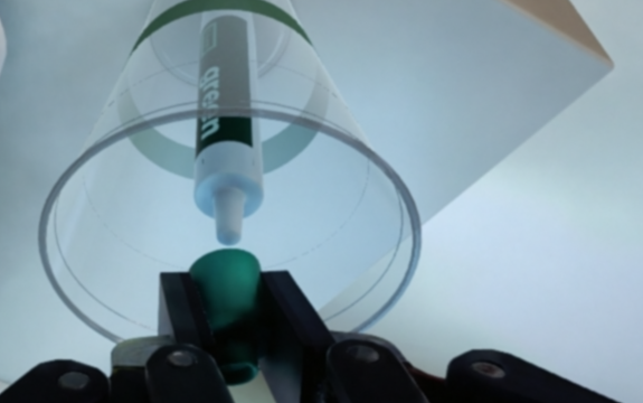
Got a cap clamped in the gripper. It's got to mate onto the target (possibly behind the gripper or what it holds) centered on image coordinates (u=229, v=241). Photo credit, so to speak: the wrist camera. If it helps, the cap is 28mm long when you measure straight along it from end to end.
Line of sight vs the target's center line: 46 deg
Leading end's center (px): [222, 270]
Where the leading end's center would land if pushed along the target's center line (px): [222, 244]
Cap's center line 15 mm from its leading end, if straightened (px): [223, 321]

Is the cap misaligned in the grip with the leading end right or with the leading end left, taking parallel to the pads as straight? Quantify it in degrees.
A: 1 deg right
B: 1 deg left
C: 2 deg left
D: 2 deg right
D
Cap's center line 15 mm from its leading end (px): [229, 324]

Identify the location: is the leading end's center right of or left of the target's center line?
Left

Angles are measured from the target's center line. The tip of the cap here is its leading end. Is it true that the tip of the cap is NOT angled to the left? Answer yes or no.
no

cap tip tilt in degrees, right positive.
-5
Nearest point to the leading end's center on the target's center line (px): [229, 267]

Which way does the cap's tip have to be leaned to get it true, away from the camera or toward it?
Away

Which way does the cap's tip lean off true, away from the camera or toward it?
Toward

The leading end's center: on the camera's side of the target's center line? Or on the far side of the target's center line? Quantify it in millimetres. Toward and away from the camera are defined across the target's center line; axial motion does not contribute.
1.0 mm to the far side

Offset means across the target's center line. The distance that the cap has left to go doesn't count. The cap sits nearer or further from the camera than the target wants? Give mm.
Further, 1.0 mm.
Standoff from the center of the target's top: 8.3 mm
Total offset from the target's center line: 1.9 mm
